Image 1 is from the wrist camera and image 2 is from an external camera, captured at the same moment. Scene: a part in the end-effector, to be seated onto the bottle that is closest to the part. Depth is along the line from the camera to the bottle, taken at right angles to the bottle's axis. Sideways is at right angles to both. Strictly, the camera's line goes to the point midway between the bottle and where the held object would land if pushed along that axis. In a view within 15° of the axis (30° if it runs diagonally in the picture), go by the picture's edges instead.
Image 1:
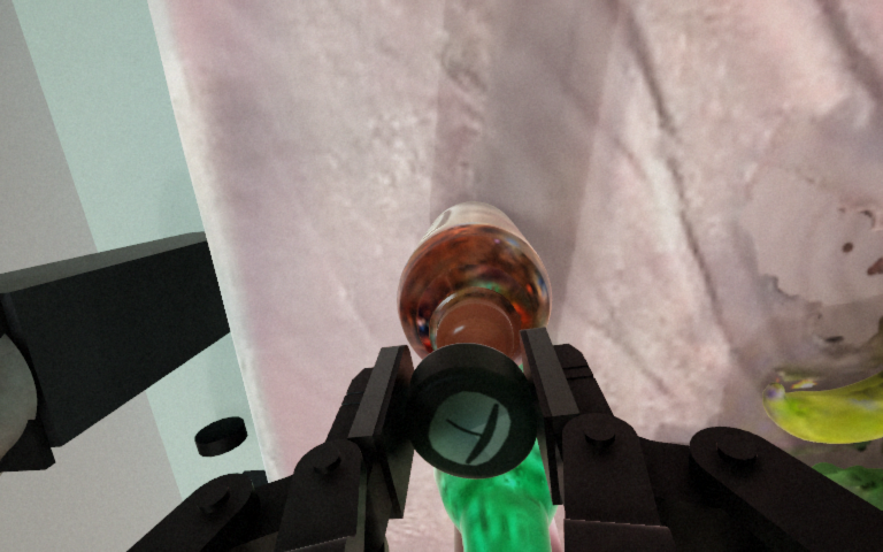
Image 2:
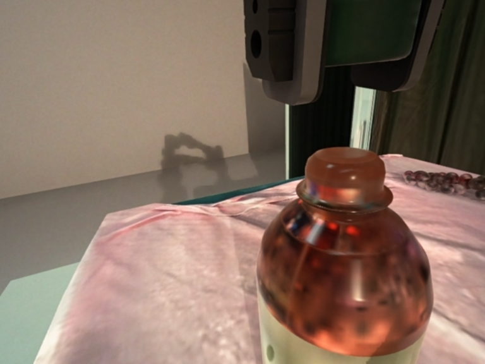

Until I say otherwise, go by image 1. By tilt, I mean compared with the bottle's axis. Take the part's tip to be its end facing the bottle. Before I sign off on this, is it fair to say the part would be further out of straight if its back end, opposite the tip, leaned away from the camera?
Yes
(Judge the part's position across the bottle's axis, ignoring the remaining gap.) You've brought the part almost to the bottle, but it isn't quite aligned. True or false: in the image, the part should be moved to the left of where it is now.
False
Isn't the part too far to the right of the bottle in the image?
No
